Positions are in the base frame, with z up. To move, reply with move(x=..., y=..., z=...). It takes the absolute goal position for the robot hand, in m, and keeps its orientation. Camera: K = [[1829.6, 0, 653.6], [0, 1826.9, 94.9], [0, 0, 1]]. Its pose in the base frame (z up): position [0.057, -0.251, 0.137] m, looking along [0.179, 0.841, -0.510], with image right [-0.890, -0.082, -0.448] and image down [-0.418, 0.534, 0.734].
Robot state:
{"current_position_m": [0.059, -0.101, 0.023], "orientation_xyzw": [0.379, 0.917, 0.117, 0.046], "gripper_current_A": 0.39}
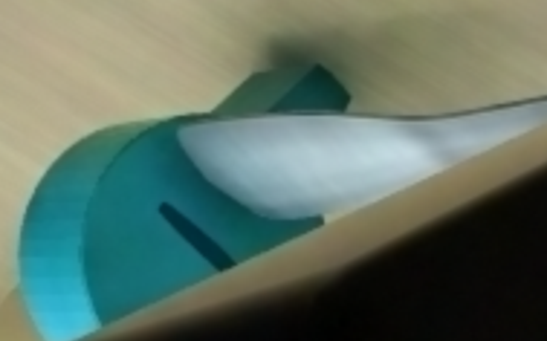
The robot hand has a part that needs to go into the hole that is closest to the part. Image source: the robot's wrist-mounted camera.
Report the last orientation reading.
[0.379, 0.917, 0.117, 0.046]

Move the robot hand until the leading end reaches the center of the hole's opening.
move(x=0.054, y=-0.093, z=0.031)
